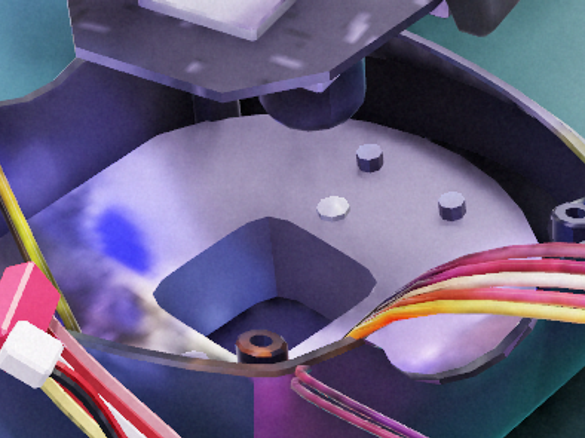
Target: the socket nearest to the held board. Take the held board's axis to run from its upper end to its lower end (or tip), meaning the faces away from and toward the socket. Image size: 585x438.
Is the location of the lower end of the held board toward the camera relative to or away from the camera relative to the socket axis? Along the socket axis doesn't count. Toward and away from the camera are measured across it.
Toward
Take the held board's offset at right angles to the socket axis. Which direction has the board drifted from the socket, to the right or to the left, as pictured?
It has drifted to the right.
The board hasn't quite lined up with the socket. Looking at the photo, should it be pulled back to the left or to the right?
It should be pulled back to the left.
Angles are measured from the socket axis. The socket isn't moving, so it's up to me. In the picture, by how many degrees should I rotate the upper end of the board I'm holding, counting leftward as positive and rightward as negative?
2.4°
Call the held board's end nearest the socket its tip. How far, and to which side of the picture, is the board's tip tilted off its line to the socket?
2.4° to the left
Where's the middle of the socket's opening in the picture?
[264, 288]
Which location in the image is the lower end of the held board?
[313, 105]
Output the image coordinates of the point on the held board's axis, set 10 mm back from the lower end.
[309, 32]
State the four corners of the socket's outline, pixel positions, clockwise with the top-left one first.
[137, 294], [268, 207], [391, 281], [260, 372]
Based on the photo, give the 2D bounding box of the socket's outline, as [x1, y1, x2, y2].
[137, 207, 391, 372]
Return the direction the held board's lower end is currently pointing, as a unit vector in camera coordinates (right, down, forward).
[0.08, 0.76, 0.65]
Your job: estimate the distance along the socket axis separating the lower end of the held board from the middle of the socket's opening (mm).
30.1 mm
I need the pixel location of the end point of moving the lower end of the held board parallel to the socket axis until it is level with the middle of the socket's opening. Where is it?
[335, 308]
